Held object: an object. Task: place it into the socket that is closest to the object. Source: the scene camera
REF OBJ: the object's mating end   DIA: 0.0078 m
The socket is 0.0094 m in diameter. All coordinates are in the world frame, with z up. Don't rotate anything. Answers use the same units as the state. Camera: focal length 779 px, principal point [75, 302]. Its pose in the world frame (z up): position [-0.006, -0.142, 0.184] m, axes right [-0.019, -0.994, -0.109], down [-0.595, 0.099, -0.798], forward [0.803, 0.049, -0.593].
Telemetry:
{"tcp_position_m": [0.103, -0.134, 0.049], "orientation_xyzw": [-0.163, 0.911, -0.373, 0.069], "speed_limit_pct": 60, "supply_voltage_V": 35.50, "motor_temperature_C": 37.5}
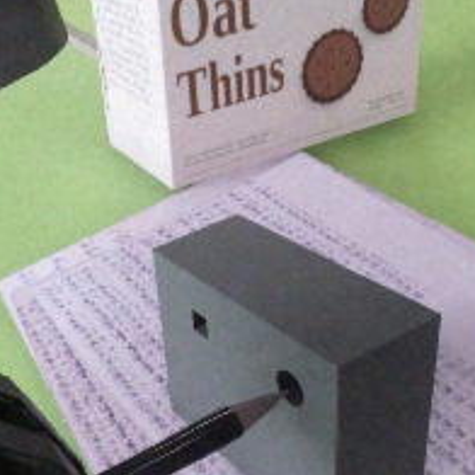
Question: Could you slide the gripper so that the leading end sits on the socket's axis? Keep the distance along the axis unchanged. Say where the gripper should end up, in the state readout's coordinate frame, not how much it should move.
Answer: [0.103, -0.134, 0.049]
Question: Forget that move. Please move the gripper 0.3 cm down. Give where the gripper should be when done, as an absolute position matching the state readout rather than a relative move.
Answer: [0.103, -0.134, 0.046]
